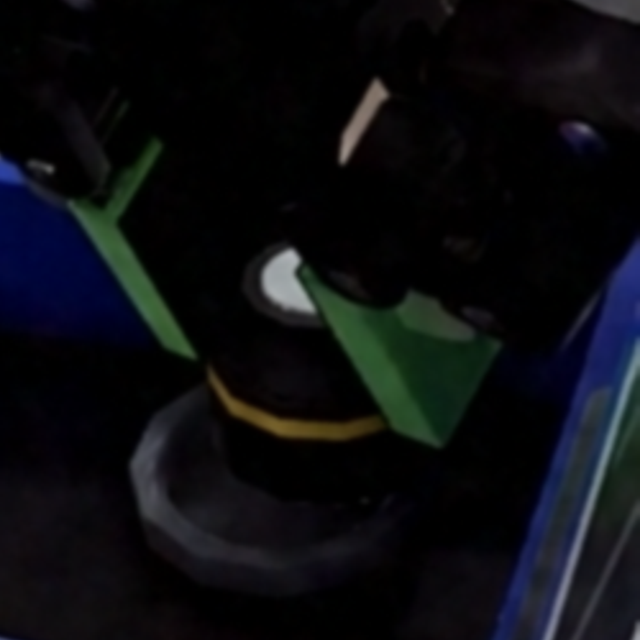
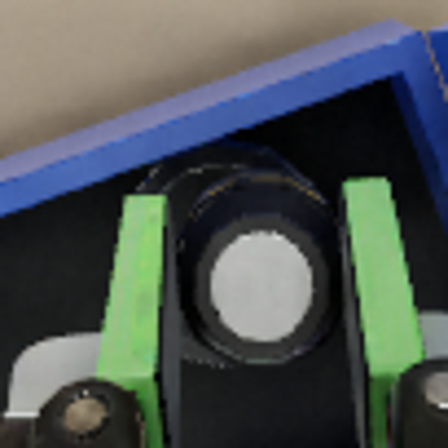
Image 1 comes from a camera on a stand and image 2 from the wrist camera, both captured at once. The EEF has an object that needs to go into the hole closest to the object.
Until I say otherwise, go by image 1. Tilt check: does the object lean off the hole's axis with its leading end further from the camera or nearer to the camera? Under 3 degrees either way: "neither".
nearer
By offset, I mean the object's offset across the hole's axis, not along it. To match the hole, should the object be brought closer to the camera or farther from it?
Farther
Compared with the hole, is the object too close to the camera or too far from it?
Too close
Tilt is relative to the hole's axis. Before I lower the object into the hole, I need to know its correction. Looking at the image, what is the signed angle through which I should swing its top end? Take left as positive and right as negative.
4°
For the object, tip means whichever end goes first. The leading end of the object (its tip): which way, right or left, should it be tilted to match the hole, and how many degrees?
Right, 4°
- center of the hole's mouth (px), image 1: [279, 459]
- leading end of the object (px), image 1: [327, 438]
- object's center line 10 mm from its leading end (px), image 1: [325, 375]
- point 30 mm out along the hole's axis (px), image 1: [255, 281]
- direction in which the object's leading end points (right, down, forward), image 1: [0.13, 0.83, 0.55]
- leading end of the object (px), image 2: [261, 253]
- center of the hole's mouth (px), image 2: [224, 255]
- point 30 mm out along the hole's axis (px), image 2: [215, 318]
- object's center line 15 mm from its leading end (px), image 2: [261, 272]
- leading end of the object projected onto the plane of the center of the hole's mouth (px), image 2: [261, 243]
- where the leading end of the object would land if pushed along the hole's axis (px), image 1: [331, 468]
